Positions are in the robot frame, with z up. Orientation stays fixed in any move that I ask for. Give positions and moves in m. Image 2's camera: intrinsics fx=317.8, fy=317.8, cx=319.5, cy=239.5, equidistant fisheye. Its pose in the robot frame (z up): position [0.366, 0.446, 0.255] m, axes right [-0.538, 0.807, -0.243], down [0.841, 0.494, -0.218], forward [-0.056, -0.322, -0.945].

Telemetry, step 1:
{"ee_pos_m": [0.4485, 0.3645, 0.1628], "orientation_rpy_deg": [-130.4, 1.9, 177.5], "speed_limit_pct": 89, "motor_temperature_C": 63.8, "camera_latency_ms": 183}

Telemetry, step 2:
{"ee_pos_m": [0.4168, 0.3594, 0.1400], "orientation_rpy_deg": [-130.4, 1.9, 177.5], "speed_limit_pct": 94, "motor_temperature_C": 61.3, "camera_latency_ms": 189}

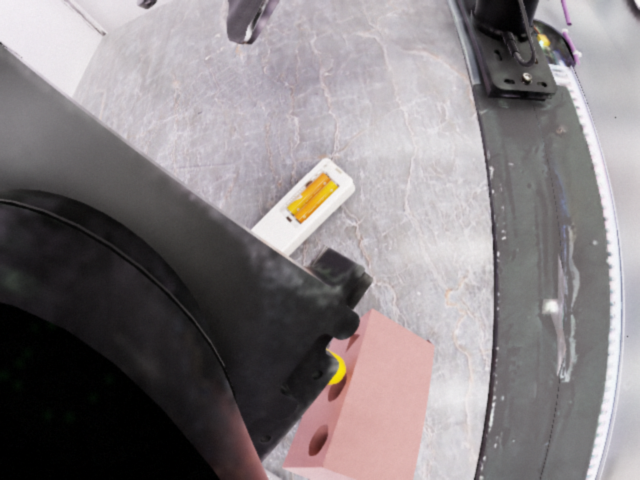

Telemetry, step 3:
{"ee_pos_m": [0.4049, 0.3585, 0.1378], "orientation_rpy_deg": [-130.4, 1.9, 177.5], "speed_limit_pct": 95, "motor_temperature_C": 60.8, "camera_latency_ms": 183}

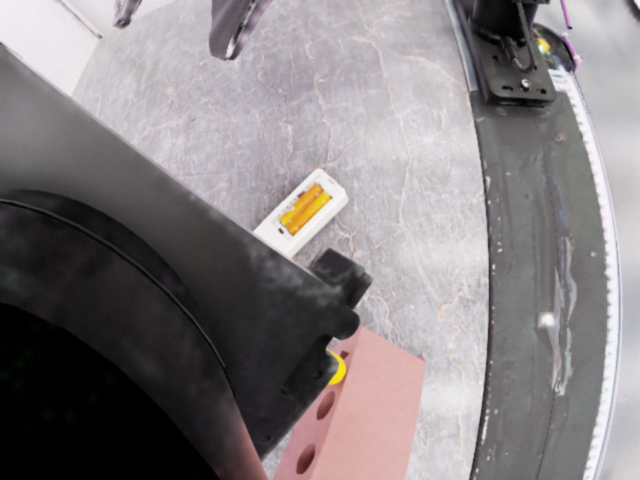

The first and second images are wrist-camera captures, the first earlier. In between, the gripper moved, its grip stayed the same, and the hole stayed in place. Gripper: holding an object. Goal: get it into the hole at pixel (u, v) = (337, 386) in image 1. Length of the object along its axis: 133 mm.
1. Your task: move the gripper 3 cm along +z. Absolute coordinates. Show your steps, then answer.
Now at [0.4049, 0.3585, 0.1378]
Move by [0.0000, 0.0000, 0.0300]
x: 0.4049 + 0.0000 = 0.4049
y: 0.3585 + 0.0000 = 0.3585
z: 0.1378 + 0.0300 = 0.1678
So: [0.4049, 0.3585, 0.1678]
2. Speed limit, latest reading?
95%
